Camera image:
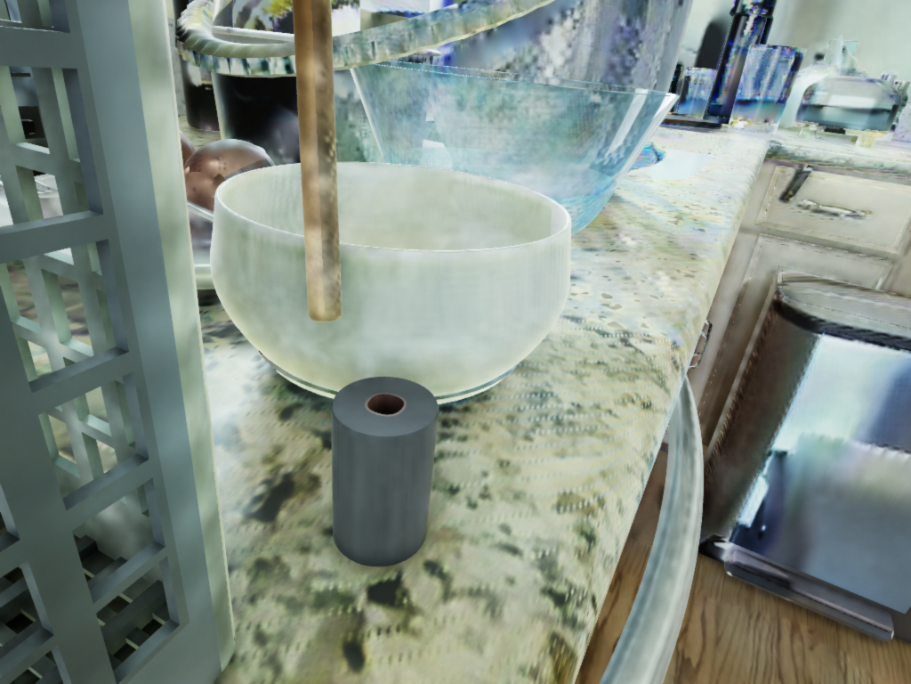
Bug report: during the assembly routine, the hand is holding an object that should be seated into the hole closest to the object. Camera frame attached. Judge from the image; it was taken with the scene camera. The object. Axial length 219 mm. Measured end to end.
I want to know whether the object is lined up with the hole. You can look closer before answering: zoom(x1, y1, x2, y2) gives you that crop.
zoom(160, 140, 490, 470)
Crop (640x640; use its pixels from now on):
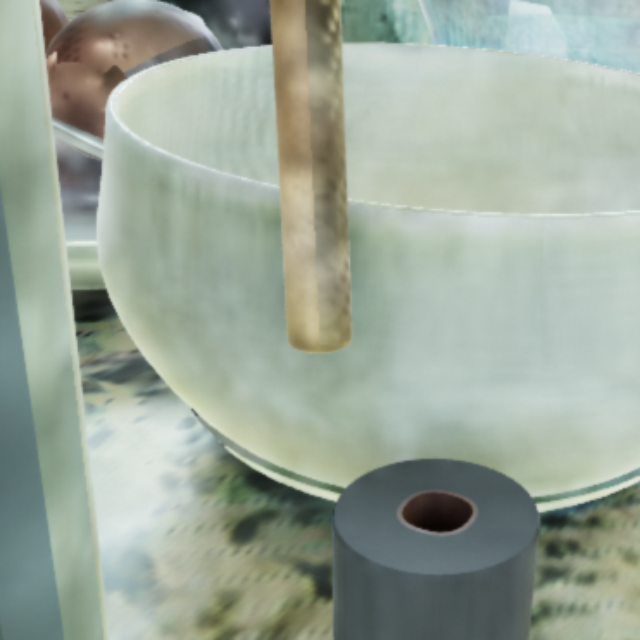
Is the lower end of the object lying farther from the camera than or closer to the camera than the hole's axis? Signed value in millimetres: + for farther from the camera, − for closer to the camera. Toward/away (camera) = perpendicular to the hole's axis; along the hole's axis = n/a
-5
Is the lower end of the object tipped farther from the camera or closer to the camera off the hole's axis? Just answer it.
Closer
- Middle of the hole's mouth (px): [437, 511]
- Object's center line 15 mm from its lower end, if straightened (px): [317, 179]
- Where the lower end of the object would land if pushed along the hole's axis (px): [323, 543]
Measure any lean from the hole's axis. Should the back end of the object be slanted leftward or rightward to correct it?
It should be slanted rightward.
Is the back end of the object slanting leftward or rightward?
It slants leftward.
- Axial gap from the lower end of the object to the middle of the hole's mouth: 21 mm
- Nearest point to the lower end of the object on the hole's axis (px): [446, 326]
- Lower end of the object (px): [320, 348]
